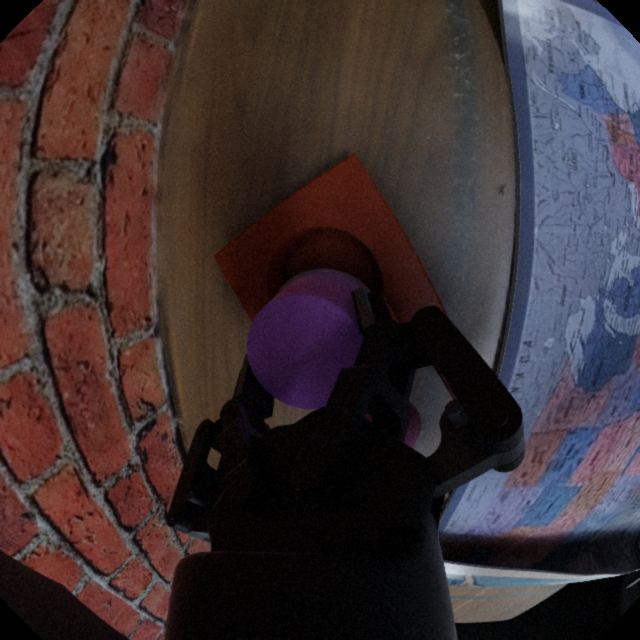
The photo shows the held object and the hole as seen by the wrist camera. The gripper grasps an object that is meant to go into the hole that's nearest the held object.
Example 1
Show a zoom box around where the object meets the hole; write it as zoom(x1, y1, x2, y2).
zoom(100, 150, 450, 500)
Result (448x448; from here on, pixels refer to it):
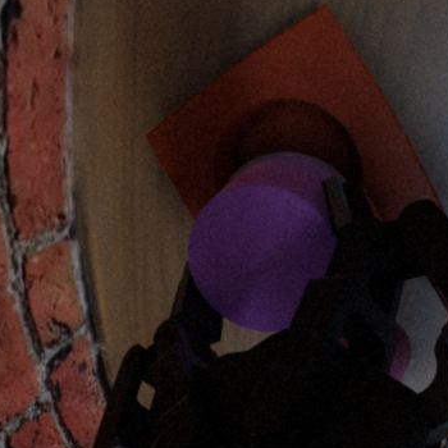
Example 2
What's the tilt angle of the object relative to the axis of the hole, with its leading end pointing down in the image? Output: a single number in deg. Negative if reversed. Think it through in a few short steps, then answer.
Leading end at [287, 227]
50 mm back along its center line: [261, 261]
If it were straight, that would be at [252, 269]
The difference has a component of 9.0 px up in the image
At about 2.35 px/mm, that's 9.0 / 2.35 = 3.8 mm
Its tail end leans asin(3.8 / 50) = 4° that way, so its leading end points down in the image
=> 4
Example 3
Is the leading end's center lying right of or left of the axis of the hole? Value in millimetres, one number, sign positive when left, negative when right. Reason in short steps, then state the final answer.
Leading end at [287, 227], hole at [284, 176]
Gap along the axis ≈ 5.3 mm
Pushed straight in, it lands at [290, 223]
Its miss has a component of 6.4 px right
Scale that way ≈ 1.9 px/mm
Offset = 6.4 / 1.9 = 3.4 mm
=> -3.4
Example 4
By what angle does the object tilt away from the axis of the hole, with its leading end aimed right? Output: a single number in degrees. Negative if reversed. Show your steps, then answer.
Leading end at [287, 227]
50 mm back along its center line: [261, 261]
If it were straight, that would be at [252, 269]
The difference has a component of 9.1 px right
At about 2.48 px/mm, that's 9.1 / 2.48 = 3.7 mm
Its tail end leans asin(3.7 / 50) = 4° that way, so its leading end points left
=> -4
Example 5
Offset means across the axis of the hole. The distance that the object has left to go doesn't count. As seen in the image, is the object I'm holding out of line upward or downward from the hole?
downward
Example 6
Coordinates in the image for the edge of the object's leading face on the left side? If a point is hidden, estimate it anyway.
[217, 221]
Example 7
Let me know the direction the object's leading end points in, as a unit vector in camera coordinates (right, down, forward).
[0.21, -0.24, 0.95]
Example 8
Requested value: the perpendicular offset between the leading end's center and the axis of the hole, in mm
24.8
